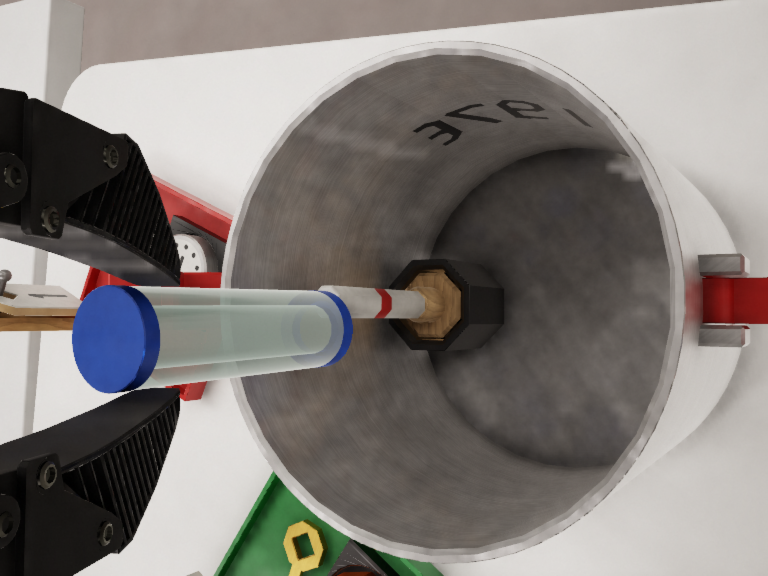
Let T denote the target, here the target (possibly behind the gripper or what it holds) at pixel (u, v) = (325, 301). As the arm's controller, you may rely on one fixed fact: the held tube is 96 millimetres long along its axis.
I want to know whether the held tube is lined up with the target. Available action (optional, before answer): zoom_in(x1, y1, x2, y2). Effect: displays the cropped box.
zoom_in(240, 240, 410, 410)
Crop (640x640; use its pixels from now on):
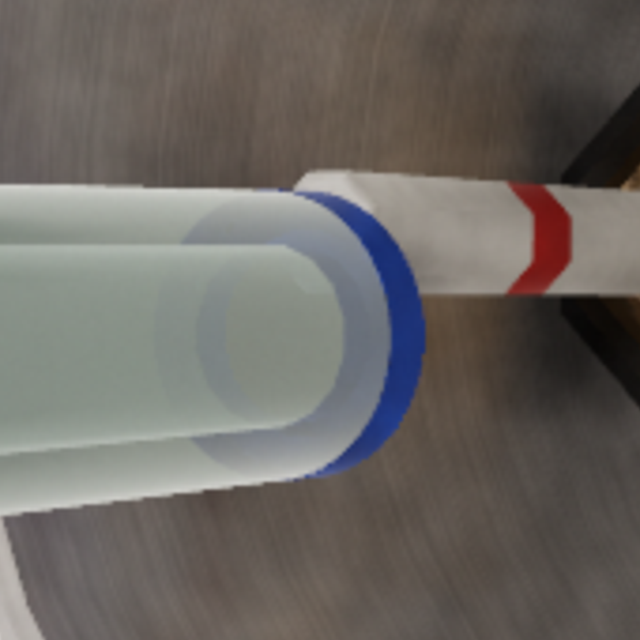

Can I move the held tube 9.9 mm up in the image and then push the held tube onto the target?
Yes. It's already straight, so go ahead.

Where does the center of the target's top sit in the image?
[322, 232]

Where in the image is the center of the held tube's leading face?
[305, 333]

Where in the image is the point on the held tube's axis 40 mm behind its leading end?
[36, 347]

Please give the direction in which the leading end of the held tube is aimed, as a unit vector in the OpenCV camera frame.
[0.50, 0.02, 0.86]

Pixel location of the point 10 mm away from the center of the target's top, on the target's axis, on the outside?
[261, 230]

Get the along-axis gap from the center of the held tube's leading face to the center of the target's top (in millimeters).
1.2 mm

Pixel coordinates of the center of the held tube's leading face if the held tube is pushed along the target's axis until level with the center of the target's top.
[312, 333]
